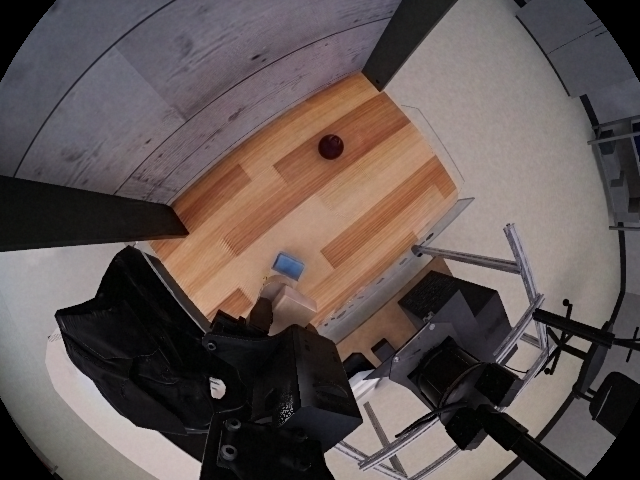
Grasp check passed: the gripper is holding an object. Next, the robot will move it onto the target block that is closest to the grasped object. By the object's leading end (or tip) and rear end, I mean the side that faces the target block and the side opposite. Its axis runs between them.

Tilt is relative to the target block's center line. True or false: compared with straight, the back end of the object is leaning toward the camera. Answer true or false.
false
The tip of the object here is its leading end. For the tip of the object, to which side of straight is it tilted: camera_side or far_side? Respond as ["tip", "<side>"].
["tip", "camera_side"]
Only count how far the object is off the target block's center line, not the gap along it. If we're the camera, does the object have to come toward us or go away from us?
toward us
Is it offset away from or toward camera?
Away
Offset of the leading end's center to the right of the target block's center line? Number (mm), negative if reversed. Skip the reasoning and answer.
5
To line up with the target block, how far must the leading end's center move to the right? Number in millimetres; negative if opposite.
-5
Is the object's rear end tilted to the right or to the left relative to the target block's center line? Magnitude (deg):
3° left
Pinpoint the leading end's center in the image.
(281, 318)
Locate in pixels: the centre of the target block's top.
(277, 298)
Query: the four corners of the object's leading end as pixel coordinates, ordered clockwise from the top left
(285, 283), (317, 301), (278, 346), (249, 332)
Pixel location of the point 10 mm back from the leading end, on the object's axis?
(280, 326)
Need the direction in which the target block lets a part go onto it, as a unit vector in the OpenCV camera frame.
[-0.14, -0.06, 0.99]
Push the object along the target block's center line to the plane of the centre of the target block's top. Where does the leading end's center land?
(281, 313)
